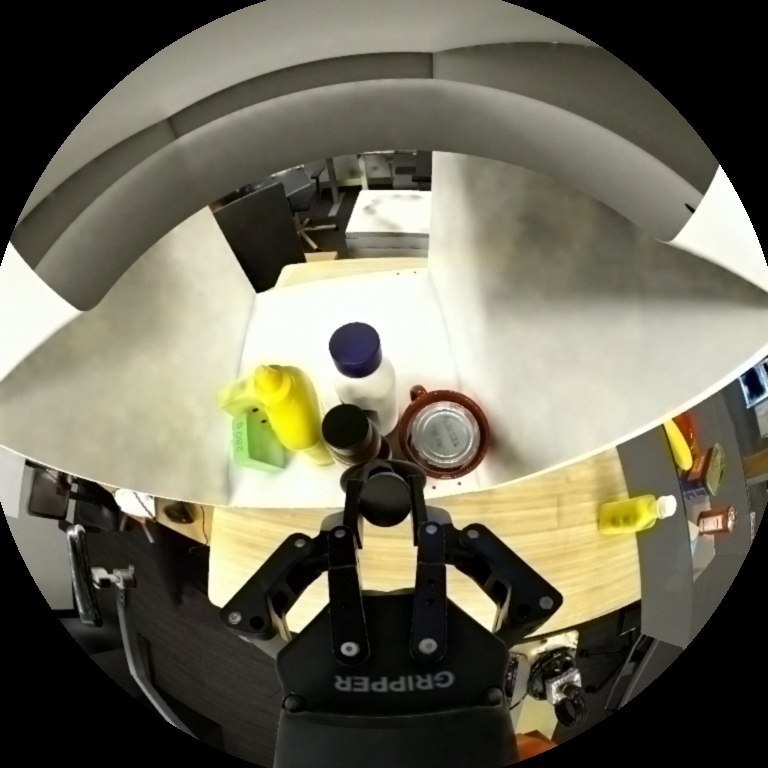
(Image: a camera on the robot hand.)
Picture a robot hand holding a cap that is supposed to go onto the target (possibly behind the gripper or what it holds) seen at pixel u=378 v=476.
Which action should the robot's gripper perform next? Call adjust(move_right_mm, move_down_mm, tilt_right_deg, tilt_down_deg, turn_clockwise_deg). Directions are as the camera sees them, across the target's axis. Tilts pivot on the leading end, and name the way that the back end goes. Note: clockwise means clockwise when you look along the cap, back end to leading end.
adjust(-4.9, -13.2, -3, -9, 0)
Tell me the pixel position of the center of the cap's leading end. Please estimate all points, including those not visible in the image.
(385, 495)
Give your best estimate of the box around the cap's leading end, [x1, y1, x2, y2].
[362, 472, 409, 518]
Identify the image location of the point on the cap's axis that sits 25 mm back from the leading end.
(385, 500)
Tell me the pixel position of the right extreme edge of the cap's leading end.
(410, 494)
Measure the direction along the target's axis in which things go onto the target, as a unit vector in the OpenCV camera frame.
[0.07, 0.44, 0.90]
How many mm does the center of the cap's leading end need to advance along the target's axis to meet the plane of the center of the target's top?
Unclear when looking along the axis: probably 3 to 23 mm. A side view would help.
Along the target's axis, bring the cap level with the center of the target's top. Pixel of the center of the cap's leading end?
(386, 495)
